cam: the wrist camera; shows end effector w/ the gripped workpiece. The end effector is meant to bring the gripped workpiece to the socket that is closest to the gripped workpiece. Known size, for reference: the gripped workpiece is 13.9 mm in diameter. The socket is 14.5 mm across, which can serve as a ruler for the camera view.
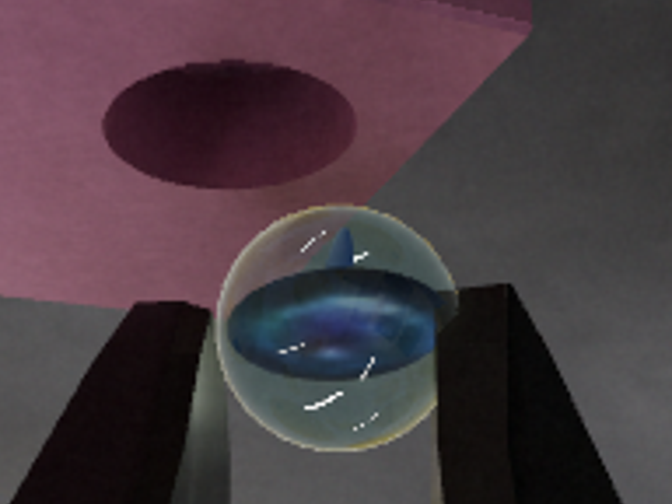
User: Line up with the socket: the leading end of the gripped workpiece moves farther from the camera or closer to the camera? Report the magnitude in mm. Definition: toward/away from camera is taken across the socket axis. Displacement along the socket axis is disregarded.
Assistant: 4.2 mm closer
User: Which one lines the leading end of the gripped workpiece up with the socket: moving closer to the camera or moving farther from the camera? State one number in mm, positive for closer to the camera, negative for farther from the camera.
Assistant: 4.2
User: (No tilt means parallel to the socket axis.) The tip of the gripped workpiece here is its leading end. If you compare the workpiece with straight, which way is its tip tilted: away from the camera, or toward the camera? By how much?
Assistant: Away from the camera, 9 degrees
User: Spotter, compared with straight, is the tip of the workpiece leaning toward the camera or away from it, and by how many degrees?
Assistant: Away from the camera, 9°
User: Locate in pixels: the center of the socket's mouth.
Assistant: [231, 131]
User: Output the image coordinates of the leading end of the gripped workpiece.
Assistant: [332, 227]
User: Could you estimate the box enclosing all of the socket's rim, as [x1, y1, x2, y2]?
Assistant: [103, 60, 356, 189]
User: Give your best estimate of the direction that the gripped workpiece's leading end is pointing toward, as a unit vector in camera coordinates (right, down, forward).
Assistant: [-0.06, -0.85, 0.53]
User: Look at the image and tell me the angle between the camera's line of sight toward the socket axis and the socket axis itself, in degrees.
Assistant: 60
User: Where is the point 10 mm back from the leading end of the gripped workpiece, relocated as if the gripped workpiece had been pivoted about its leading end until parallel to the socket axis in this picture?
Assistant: [341, 387]
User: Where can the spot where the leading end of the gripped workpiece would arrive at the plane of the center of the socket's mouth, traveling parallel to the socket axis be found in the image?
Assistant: [329, 163]
